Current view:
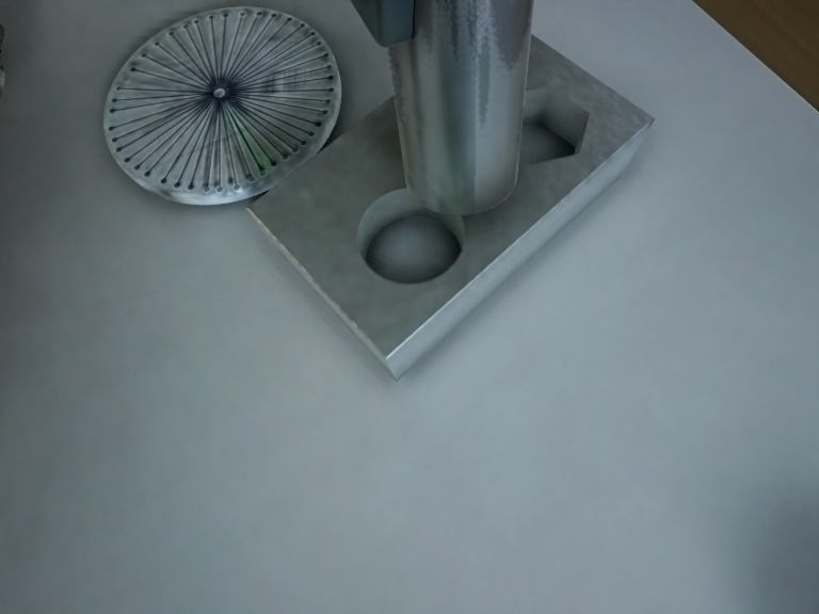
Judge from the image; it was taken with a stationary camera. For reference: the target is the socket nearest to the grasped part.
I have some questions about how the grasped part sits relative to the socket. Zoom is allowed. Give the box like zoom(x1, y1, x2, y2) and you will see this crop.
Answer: zoom(230, 0, 680, 450)
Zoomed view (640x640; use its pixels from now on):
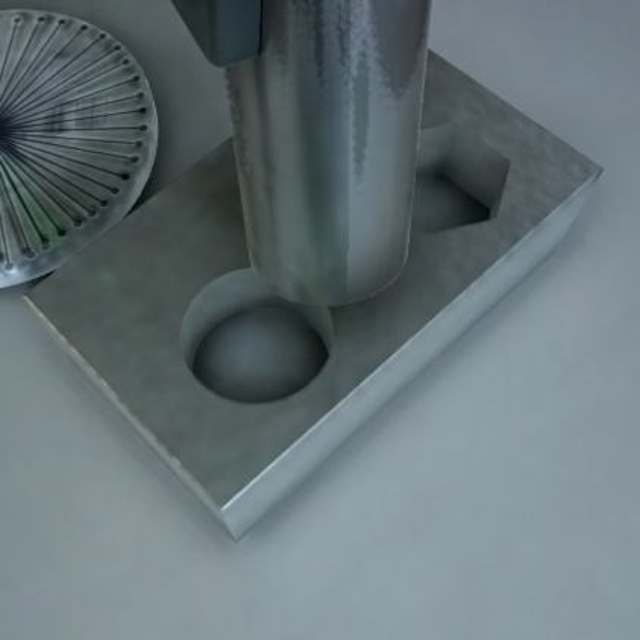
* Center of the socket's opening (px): (256, 332)
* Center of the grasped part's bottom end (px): (327, 253)
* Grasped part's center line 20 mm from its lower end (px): (325, 165)
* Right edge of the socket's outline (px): (333, 329)
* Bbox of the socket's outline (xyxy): [180, 267, 333, 403]
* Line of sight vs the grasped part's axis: 51°
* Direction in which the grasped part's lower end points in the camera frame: [0.11, 0.58, 0.81]
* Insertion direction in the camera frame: [0.07, 0.34, 0.94]
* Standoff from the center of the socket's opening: 11.6 mm
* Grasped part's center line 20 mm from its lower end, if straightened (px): (331, 186)
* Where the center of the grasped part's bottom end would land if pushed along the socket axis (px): (325, 284)
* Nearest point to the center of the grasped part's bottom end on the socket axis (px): (252, 305)
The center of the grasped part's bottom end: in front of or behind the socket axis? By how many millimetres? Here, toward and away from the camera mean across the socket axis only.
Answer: 11.4 mm behind
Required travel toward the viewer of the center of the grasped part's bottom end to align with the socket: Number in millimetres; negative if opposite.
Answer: 11.4
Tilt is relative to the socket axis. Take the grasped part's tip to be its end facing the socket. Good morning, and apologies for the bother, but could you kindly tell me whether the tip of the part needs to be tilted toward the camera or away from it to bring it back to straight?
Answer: Away
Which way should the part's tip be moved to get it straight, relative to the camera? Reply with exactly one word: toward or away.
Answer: away
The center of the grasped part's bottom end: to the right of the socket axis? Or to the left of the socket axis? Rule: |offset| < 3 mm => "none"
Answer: Right
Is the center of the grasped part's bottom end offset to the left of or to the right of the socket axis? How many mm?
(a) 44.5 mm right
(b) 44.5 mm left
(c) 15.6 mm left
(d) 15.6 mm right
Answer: d
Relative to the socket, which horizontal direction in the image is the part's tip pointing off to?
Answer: Right
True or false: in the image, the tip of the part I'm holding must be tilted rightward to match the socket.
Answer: False
